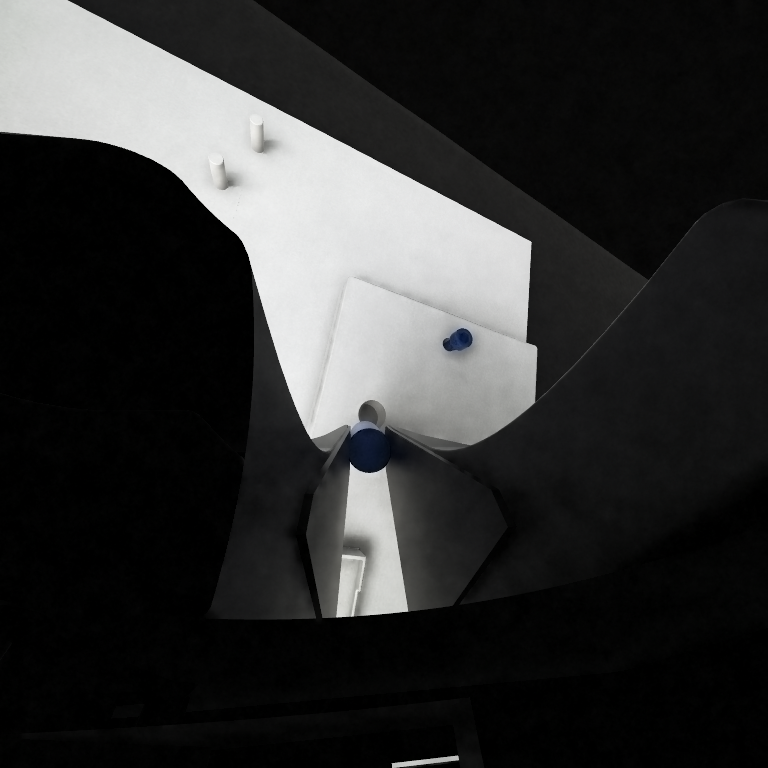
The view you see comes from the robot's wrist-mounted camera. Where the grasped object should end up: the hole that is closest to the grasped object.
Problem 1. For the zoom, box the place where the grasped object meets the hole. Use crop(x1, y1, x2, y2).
crop(250, 380, 410, 540)
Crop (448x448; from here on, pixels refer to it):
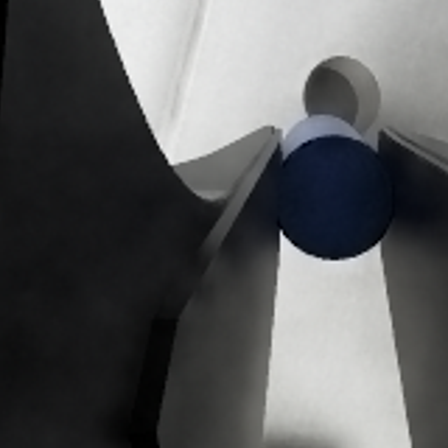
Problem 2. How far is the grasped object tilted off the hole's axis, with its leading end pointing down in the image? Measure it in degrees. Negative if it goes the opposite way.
-4
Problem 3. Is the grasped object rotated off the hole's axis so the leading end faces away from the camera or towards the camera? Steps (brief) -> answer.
Leading end at (323, 157)
30 mm back along its center line: (329, 178)
If it were straight, that would be at (381, 149)
The difference has a component of 54.2 px towards the camera
At about 6.32 px/mm, that's 54.2 / 6.32 = 8.6 mm
Its back end leans asin(8.6 / 30) = 17° that way, so its leading end points away from the camera
So: away
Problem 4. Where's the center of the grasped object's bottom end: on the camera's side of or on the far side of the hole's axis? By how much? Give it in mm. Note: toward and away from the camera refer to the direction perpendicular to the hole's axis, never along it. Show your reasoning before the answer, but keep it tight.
Leading end at (323, 157), hole at (342, 97)
Gap along the axis ≈ 12.6 mm
Pushed straight in, it lands at (304, 160)
Its miss has a component of 52.0 px towards the camera
Scale that way ≈ 4.75 px/mm
Offset = 52.0 / 4.75 = 10.9 mm
So: camera's side, 10.9 mm
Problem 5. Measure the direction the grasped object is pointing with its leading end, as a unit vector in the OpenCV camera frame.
[-0.09, 0.07, 0.99]
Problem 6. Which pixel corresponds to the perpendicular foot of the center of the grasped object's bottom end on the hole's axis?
(363, 90)
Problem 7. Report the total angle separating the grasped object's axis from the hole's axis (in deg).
17 deg
